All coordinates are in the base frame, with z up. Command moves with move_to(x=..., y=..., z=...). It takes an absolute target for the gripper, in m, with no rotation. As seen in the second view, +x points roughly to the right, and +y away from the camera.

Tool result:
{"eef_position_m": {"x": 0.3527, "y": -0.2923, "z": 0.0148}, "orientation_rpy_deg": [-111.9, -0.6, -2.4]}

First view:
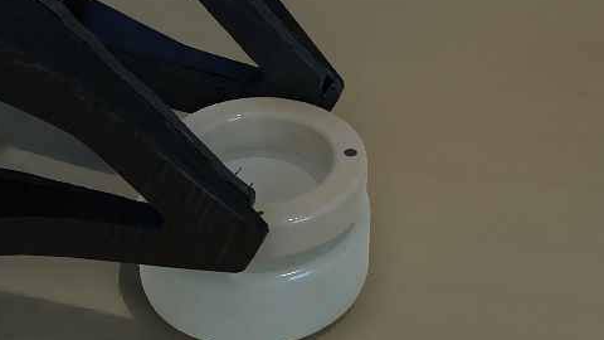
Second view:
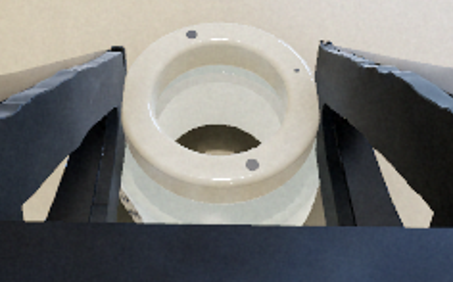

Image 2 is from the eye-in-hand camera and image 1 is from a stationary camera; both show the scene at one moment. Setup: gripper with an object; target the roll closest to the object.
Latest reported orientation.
[-111.9, -0.6, -2.4]
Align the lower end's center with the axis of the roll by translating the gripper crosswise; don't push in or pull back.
move_to(x=0.3526, y=-0.2941, z=0.0148)
